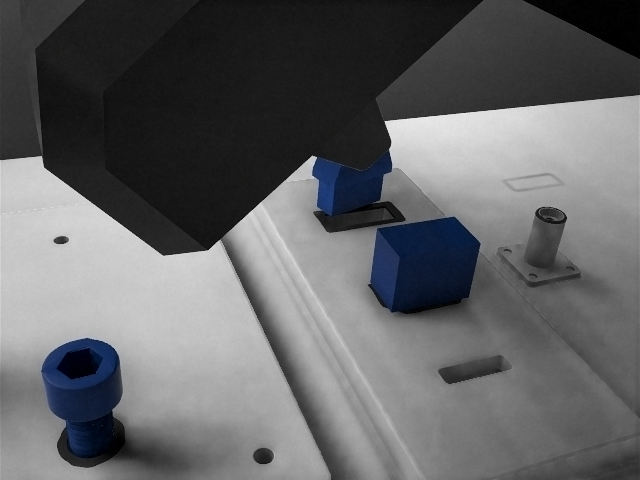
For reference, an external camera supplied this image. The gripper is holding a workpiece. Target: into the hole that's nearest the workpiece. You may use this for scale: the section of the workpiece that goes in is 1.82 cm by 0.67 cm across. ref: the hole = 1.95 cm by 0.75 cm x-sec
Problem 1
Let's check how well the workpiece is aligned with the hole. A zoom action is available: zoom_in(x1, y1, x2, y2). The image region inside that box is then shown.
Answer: zoom_in(240, 100, 420, 280)
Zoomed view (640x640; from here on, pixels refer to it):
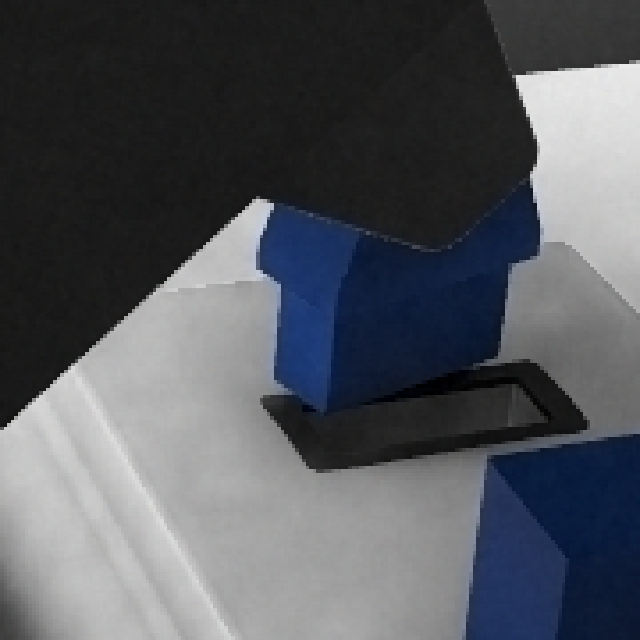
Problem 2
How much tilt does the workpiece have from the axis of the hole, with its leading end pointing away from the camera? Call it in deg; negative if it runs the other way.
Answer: -1
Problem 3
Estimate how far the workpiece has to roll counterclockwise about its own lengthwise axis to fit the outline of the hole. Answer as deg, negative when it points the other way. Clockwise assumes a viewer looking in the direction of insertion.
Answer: -17
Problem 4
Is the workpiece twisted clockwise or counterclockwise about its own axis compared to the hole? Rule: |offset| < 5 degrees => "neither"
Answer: counterclockwise
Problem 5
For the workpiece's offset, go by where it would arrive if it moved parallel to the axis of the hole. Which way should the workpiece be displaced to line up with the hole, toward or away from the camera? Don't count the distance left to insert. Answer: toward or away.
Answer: toward
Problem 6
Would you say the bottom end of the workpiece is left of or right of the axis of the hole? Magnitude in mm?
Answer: 4 mm left
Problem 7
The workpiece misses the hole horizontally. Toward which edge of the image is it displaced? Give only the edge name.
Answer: left
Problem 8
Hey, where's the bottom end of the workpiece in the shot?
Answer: [387, 367]
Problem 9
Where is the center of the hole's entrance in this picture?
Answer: [427, 413]
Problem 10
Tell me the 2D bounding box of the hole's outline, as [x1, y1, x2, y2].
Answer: [297, 374, 557, 454]
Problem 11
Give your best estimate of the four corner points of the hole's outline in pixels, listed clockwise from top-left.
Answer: [297, 405], [518, 374], [557, 420], [331, 454]
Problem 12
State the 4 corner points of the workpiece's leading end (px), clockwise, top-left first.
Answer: [272, 378], [445, 321], [499, 356], [325, 416]
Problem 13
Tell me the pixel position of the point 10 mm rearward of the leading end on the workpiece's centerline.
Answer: [400, 256]
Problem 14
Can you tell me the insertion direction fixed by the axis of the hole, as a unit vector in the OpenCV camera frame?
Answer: [-0.06, 0.83, 0.55]
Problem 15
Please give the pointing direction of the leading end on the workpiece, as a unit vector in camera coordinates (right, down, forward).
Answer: [-0.08, 0.84, 0.54]
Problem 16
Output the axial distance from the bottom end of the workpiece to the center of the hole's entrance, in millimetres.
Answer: 3
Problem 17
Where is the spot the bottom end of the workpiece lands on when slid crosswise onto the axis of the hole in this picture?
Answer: [430, 384]
